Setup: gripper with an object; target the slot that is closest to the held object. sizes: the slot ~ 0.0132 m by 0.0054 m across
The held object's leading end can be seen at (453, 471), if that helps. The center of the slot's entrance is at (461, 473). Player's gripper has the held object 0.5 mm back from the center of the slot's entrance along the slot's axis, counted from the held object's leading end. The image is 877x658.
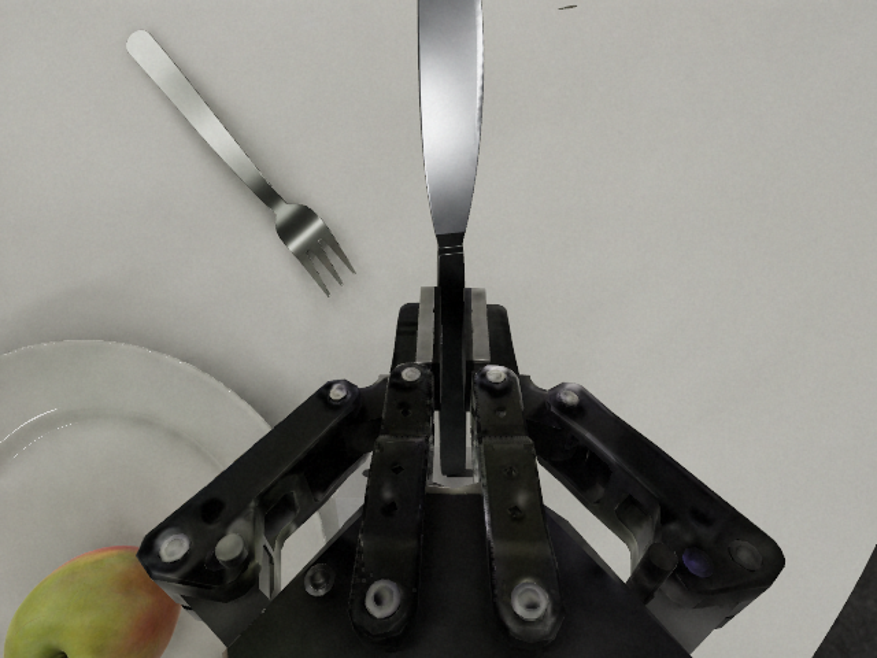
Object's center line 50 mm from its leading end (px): (452, 388)
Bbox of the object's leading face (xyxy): [440, 466, 465, 476]
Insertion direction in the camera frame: [0.02, 0.91, 0.41]
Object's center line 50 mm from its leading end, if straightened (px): (452, 375)
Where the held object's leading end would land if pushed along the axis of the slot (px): (453, 472)
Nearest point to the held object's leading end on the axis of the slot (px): (461, 472)
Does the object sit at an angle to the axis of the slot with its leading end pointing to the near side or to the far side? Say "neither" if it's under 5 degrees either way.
Far side
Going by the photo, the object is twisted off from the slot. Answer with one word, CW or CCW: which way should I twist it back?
CW
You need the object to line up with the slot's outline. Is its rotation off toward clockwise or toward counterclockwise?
It's off toward counterclockwise.
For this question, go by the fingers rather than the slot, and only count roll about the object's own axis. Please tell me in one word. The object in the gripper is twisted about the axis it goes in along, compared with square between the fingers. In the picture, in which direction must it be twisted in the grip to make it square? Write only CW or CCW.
CW
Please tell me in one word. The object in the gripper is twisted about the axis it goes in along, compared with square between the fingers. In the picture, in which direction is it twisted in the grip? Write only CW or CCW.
CCW
